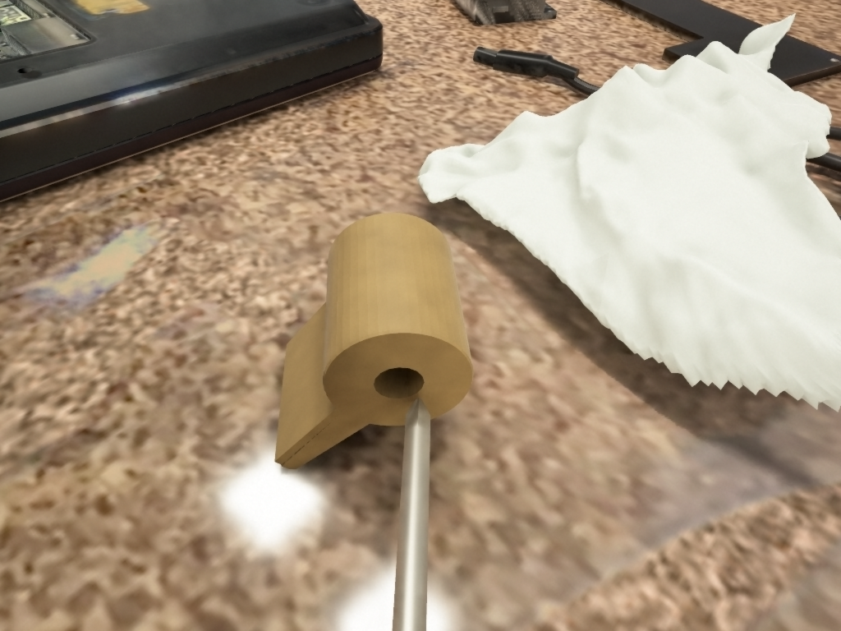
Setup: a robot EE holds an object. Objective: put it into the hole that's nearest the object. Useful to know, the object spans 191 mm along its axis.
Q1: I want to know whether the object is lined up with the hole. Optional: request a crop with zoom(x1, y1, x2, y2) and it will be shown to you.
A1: zoom(310, 300, 530, 520)
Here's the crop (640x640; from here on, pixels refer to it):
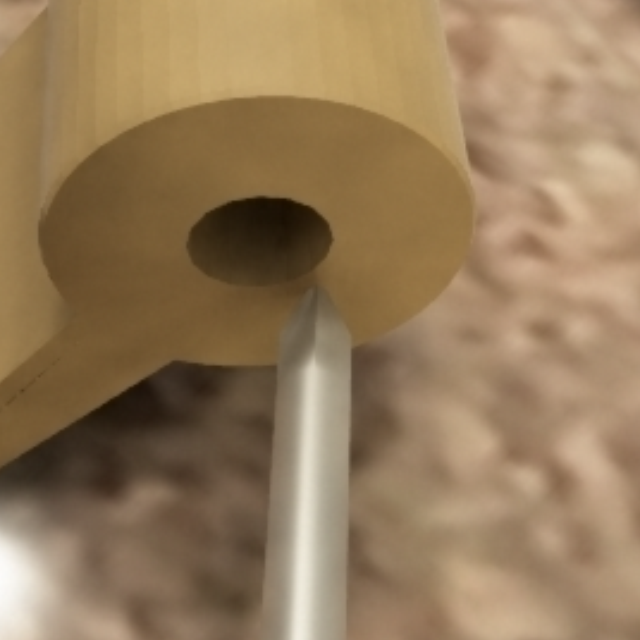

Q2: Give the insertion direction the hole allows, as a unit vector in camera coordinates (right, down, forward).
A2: [-0.08, -0.71, 0.70]

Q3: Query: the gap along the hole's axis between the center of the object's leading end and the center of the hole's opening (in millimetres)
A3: 1.5 mm

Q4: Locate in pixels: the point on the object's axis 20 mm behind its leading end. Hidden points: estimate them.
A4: (309, 515)

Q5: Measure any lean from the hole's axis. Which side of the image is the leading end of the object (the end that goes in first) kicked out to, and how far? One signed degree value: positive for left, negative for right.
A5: -6°

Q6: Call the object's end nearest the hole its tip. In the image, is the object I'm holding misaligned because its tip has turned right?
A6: Yes

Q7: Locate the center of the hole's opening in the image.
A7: (260, 243)

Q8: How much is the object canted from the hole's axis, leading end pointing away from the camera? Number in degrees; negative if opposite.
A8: 9

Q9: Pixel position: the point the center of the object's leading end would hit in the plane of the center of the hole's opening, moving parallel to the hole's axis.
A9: (315, 273)

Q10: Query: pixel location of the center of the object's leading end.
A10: (317, 289)

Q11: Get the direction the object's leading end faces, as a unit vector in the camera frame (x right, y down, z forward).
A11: [0.02, -0.60, 0.80]

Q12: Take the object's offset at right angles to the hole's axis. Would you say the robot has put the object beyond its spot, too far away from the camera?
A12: Yes

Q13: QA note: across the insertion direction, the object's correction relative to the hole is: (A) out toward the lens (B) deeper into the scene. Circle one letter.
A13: A

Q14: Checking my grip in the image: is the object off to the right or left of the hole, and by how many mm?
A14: Right, 3.8 mm
